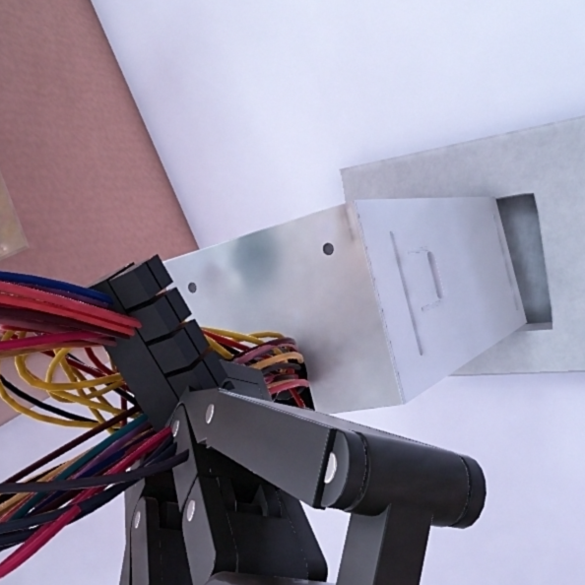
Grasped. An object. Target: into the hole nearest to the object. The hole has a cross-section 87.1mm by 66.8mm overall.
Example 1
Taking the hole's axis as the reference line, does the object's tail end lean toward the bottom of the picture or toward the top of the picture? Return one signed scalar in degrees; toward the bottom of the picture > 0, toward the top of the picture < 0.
-1
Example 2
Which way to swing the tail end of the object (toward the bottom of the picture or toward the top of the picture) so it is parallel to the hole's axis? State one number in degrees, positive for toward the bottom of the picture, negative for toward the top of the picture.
1
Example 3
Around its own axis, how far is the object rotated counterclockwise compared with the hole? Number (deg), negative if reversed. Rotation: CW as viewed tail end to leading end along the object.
6
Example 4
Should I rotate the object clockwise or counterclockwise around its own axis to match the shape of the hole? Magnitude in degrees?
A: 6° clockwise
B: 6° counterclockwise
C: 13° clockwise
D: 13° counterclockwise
A
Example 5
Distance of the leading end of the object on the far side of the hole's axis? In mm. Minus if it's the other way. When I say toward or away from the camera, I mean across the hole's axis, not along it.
13
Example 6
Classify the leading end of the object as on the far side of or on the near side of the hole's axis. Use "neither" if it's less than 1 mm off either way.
far side
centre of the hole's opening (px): (457, 270)
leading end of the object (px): (433, 277)
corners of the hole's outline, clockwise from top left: (371, 219), (535, 191), (554, 329), (390, 339)
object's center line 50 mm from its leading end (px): (393, 289)
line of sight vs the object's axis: 22°
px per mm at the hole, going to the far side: 1.9
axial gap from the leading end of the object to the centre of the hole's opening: 1 mm
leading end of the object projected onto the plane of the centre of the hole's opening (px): (433, 277)
